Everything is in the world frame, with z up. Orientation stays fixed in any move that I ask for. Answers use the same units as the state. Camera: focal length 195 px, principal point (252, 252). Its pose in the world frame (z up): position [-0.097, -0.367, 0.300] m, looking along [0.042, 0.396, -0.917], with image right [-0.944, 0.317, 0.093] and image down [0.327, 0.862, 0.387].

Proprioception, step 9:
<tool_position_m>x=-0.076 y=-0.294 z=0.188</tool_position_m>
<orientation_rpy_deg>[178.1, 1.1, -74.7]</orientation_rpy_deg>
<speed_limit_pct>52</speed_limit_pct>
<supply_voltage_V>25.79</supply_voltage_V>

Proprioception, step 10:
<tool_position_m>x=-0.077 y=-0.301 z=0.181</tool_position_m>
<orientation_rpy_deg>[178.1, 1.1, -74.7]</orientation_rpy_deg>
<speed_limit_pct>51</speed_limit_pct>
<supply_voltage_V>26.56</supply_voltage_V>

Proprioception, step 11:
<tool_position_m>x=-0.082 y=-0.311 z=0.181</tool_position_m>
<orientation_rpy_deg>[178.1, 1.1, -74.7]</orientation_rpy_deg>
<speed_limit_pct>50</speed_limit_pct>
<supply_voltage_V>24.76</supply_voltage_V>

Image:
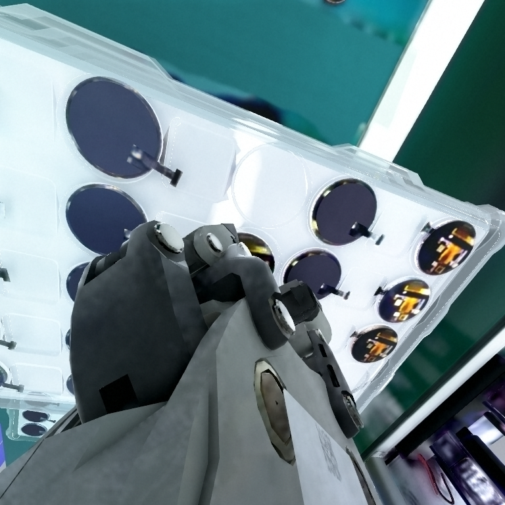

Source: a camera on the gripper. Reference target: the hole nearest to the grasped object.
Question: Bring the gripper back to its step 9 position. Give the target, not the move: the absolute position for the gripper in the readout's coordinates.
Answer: x=-0.076 y=-0.294 z=0.188

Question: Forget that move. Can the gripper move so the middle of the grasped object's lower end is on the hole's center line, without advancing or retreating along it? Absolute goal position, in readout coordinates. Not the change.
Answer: x=-0.086 y=-0.308 z=0.181
